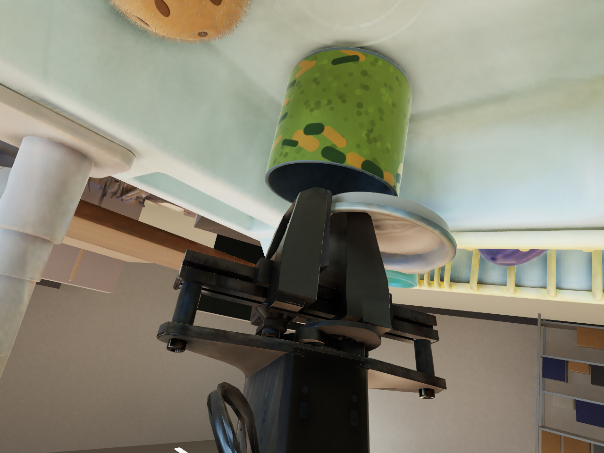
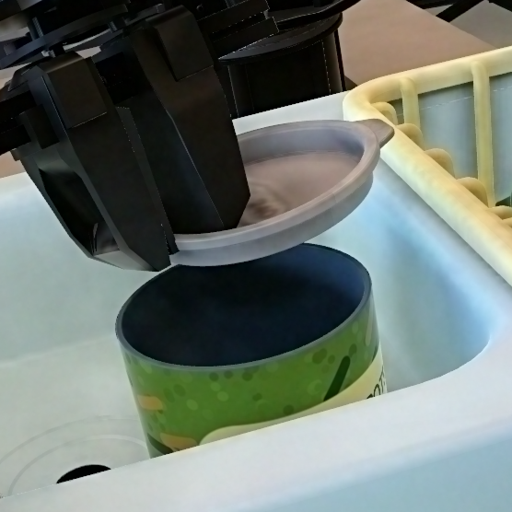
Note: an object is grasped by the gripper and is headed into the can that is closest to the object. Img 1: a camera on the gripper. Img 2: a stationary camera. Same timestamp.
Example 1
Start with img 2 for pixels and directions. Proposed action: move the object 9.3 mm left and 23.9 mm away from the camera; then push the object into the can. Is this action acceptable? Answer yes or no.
No. That move goes the wrong way. Swing the object's rear end 7° right, pivoting on its leading end. Move the object 9.3 mm left and 23.9 mm toward the camera. Then slide it straight in.
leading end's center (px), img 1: (381, 225)
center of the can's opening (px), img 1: (330, 193)
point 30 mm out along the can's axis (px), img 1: (318, 254)
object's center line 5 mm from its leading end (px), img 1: (379, 235)
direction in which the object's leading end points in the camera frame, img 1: [0.26, -0.89, 0.37]
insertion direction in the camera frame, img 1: [0.19, -0.94, 0.28]
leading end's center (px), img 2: (261, 207)
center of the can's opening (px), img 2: (241, 299)
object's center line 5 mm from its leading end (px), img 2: (256, 190)
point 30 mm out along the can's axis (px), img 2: (218, 185)
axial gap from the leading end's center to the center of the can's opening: 12.6 mm
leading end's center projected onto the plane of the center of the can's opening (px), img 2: (269, 251)
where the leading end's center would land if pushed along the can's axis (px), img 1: (384, 199)

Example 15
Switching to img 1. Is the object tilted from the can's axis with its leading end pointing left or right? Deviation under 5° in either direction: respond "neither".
neither

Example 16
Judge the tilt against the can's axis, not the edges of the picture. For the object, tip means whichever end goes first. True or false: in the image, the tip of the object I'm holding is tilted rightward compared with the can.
True
